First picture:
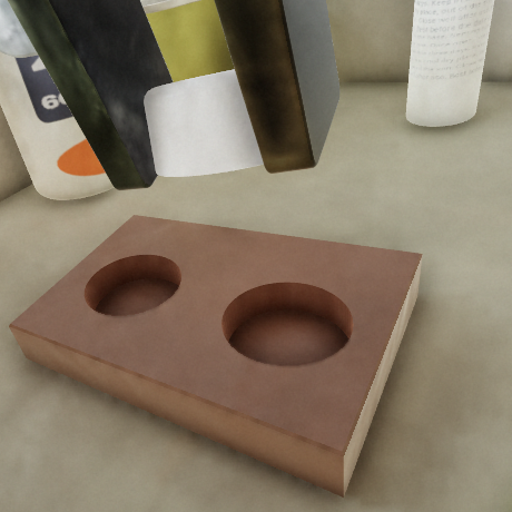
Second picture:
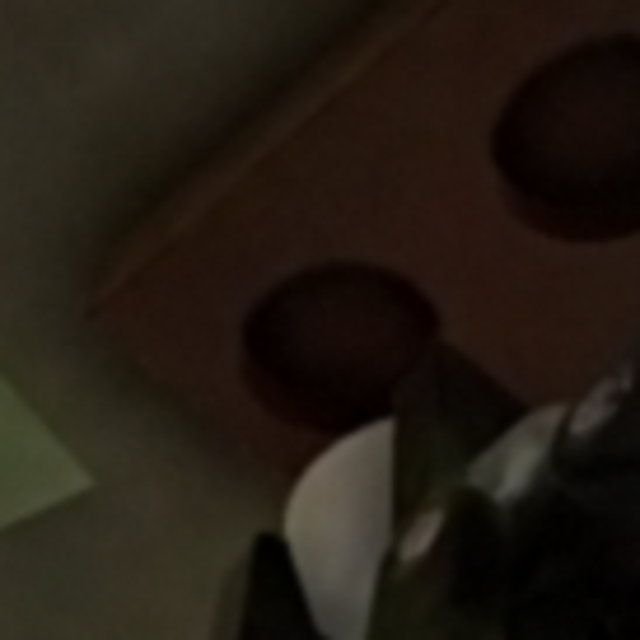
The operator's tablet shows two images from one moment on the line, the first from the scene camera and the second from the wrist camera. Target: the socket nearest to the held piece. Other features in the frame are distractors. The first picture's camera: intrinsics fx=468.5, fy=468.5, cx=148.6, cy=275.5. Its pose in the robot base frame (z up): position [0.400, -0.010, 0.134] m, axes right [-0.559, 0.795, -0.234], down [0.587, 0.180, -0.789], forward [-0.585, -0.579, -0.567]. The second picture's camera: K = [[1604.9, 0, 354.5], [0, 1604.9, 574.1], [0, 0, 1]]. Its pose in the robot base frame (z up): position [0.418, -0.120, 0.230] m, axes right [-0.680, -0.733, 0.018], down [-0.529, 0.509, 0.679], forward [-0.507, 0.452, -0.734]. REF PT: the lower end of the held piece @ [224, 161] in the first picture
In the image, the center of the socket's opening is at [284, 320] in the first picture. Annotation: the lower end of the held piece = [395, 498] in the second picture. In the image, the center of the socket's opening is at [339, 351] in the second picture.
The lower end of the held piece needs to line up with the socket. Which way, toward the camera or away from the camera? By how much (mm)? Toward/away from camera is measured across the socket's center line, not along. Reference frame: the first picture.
Toward, 3 mm
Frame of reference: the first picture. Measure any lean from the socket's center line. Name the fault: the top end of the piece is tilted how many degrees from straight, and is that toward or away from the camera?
15 degrees away from the camera
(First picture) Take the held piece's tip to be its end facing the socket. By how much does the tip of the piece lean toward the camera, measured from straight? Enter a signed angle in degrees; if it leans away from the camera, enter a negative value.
15°
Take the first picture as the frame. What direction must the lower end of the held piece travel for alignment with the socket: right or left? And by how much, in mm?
Right, 7 mm
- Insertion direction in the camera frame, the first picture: [0.23, 0.79, 0.57]
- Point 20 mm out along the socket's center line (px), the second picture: [341, 451]
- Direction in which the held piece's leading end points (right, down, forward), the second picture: [-0.27, -0.72, 0.64]
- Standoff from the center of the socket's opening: 36 mm
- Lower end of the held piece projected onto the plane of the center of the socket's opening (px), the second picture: [385, 311]
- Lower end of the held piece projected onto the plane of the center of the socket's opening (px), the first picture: [247, 312]
